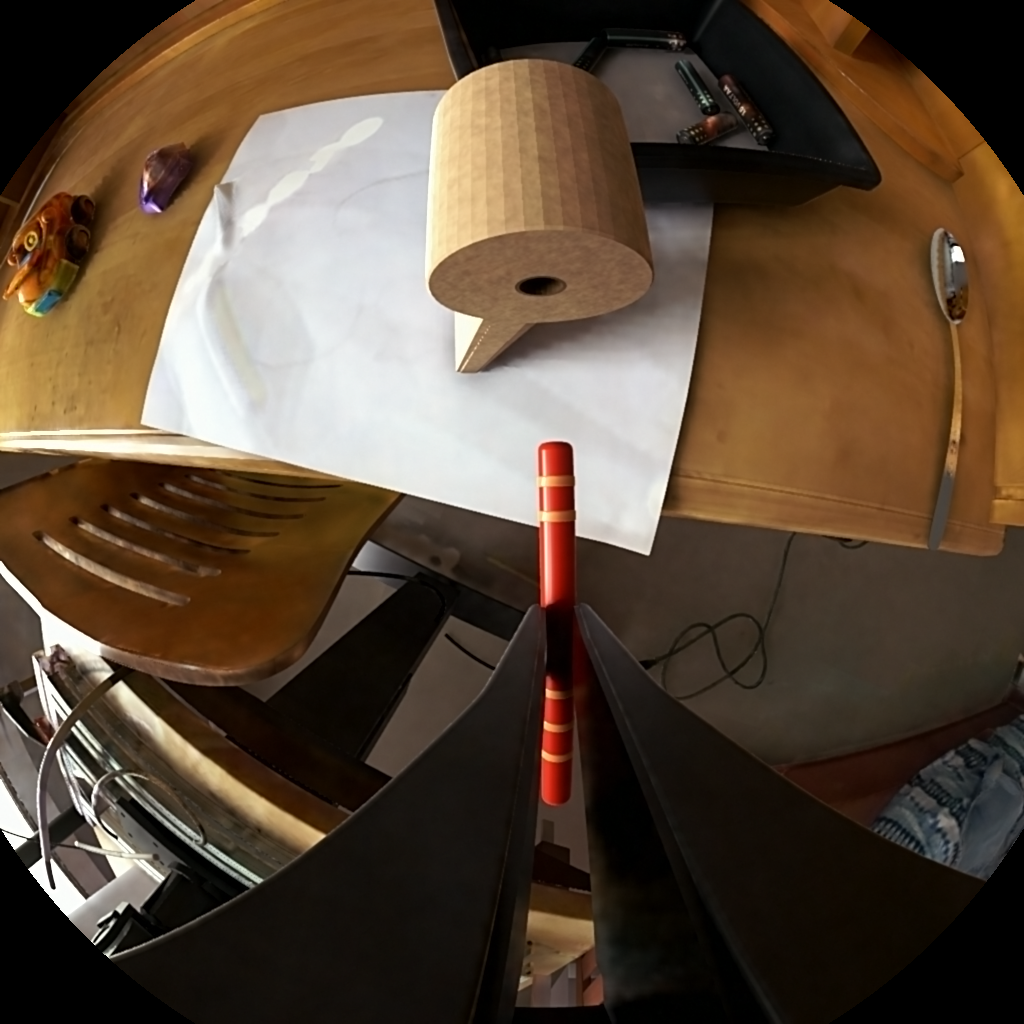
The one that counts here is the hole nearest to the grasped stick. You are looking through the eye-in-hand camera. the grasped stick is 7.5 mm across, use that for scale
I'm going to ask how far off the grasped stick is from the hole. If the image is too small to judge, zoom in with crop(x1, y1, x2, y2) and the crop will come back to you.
crop(270, 140, 720, 590)
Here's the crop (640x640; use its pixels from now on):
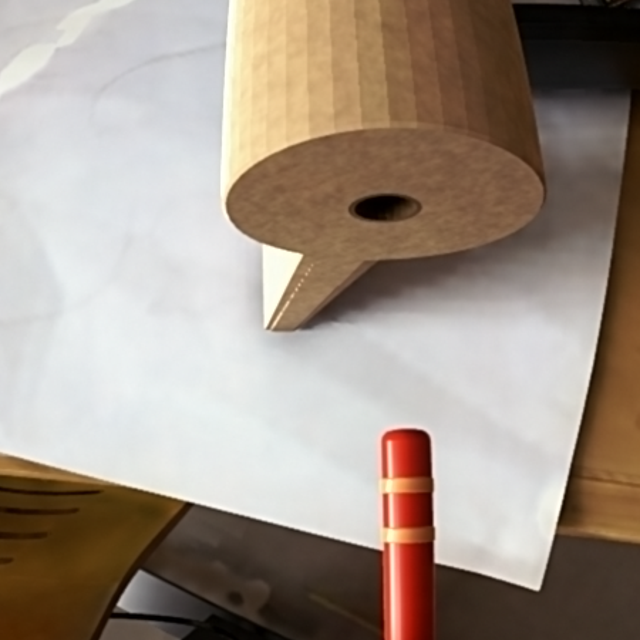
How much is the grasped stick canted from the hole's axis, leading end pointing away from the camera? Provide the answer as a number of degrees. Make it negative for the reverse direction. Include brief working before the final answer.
Leading end at (405, 430)
20 mm back along its center line: (409, 571)
If it were straight, that would be at (409, 570)
The difference has a component of 2.0 px closer to the camera
At about 1.3 px/mm, that's 2.0 / 1.3 = 1.5 mm
Its back end leans asin(1.5 / 20) = 4° that way, so its leading end points farther from the camera
Answer: 4
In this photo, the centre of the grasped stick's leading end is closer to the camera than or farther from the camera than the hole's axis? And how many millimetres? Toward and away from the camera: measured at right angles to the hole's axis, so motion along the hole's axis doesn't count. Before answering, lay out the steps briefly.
Leading end at (405, 430), hole at (385, 208)
Gap along the axis ≈ 32.7 mm
Pushed straight in, it lands at (394, 214)
Its miss has a component of 6.2 px farther from the camera
Scale that way ≈ 2.68 px/mm
Offset = 6.2 / 2.68 = 2.3 mm
Answer: 2.3 mm farther
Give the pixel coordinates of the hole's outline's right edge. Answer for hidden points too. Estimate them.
(416, 207)
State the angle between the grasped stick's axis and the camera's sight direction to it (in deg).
83
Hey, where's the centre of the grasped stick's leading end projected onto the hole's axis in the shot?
(395, 429)
